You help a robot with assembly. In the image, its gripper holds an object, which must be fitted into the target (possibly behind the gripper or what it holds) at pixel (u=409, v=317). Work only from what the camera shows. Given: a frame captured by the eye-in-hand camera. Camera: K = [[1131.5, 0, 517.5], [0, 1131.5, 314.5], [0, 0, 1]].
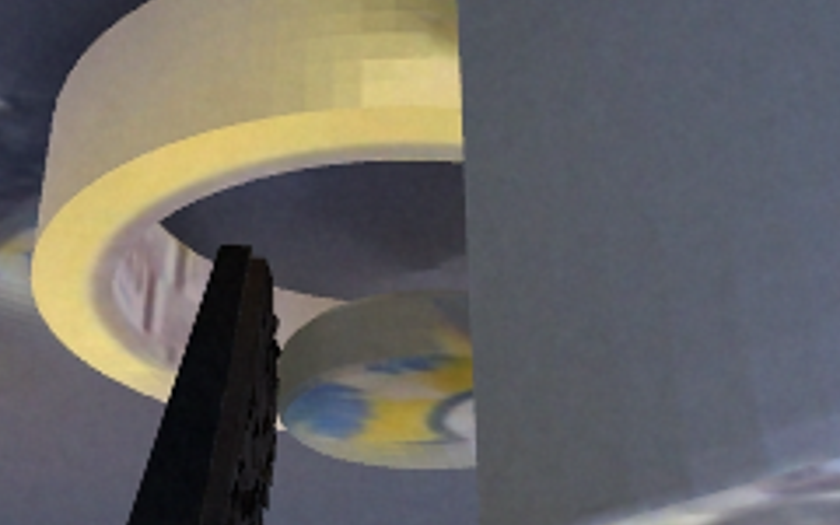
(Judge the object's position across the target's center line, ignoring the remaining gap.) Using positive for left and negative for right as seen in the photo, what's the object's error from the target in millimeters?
-3.8 mm
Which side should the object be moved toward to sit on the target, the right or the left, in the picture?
left
